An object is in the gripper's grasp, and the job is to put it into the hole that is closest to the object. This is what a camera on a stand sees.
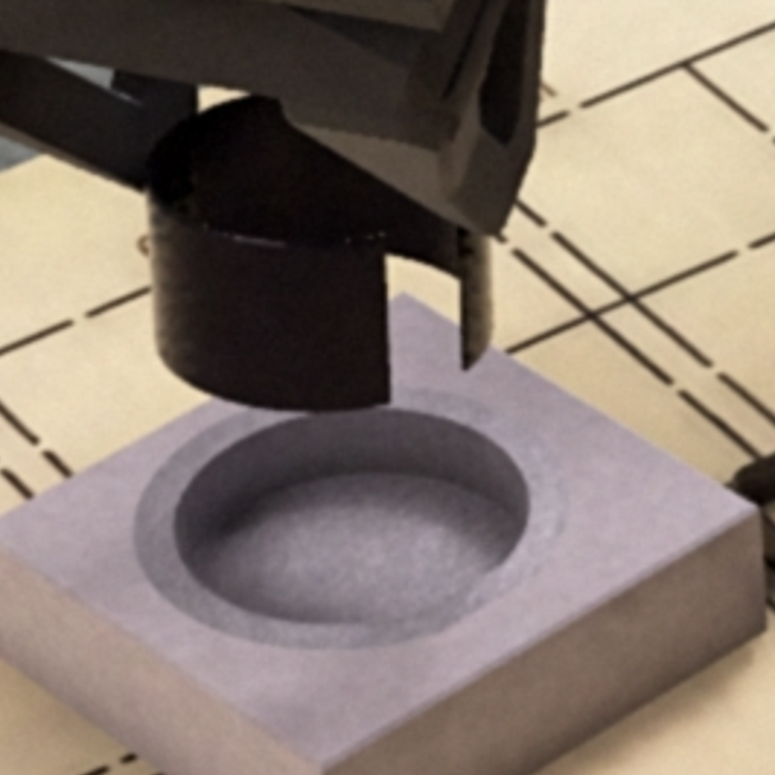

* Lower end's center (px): (323, 328)
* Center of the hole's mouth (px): (351, 513)
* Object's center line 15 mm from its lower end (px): (319, 224)
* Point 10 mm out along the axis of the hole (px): (344, 452)
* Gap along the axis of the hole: 27.2 mm
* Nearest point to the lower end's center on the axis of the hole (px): (332, 343)
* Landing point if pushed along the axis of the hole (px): (342, 498)
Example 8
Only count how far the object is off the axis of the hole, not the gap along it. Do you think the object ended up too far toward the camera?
No
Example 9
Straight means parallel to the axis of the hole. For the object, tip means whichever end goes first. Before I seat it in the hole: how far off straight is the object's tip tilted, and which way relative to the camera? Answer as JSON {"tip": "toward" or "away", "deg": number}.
{"tip": "toward", "deg": 6.4}
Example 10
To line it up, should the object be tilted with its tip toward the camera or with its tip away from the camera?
Tilt it 6.4° with its tip away from the camera.
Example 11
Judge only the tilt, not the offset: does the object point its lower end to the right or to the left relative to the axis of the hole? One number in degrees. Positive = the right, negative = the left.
-3.4
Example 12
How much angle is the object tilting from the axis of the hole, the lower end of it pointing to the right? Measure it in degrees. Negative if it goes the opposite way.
-3.4
